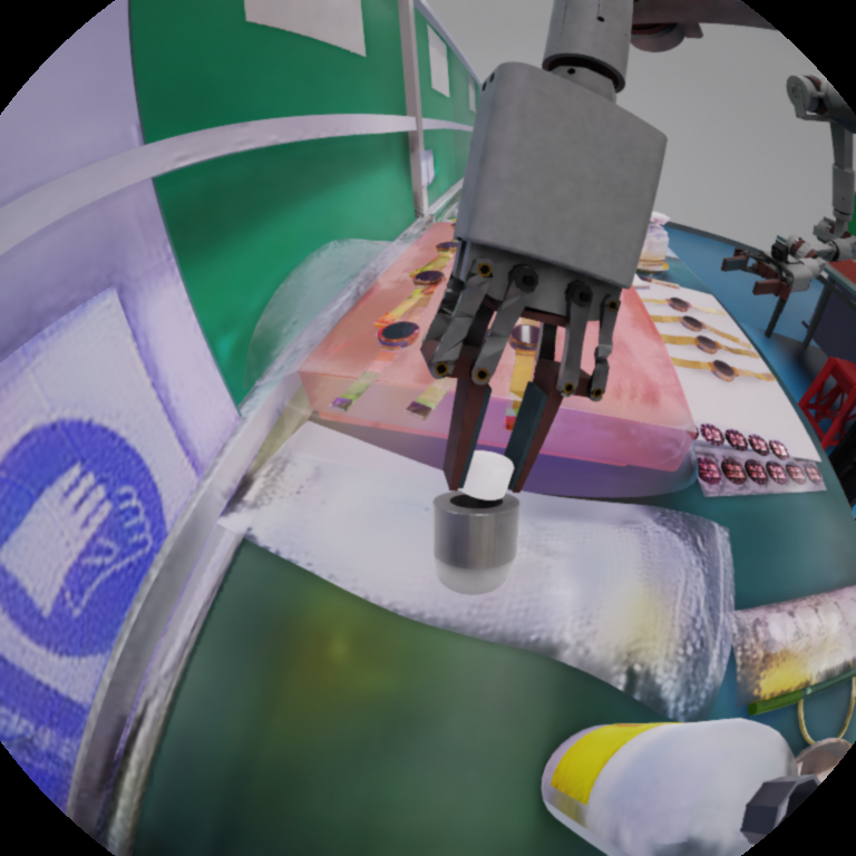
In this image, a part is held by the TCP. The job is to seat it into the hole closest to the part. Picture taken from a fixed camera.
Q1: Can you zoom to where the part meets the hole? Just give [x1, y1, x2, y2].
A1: [410, 420, 540, 550]
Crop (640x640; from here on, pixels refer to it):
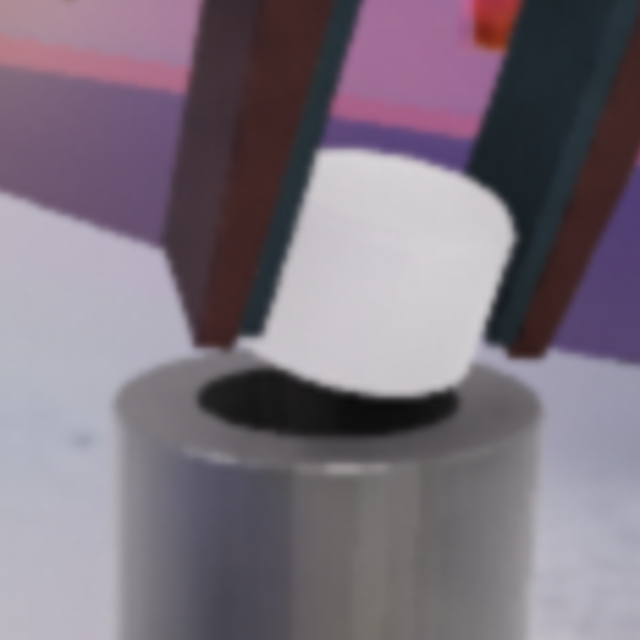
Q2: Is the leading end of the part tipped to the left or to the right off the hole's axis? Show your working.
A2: Leading end at (351, 338)
10 mm back along its center line: (370, 259)
If it were straight, that would be at (353, 253)
The difference has a component of 16.9 px to the right
At about 8.81 px/mm, that's 16.9 / 8.81 = 1.9 mm
Its rear end leans asin(1.9 / 10) = 11° that way, so its leading end points to the left
Answer: Left
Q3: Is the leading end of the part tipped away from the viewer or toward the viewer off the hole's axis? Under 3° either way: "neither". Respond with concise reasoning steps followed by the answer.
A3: If it were straight, the part would be seen about 76° from end-on
It's seen about 66° from end-on
Its rear end leans 76 - 66 = 10° toward the viewer, so its leading end points away from the viewer
Answer: Away
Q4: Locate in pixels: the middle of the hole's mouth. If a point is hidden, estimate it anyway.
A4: (328, 398)
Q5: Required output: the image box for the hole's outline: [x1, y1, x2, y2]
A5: [197, 364, 460, 437]
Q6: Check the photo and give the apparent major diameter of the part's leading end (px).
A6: 244
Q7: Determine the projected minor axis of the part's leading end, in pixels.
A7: 97
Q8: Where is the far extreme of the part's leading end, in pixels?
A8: (355, 292)
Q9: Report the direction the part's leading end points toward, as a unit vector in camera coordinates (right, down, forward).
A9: [-0.16, 0.95, 0.27]
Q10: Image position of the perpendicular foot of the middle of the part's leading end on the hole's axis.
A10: (329, 334)
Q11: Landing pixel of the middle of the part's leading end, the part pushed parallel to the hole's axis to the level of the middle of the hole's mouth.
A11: (349, 402)
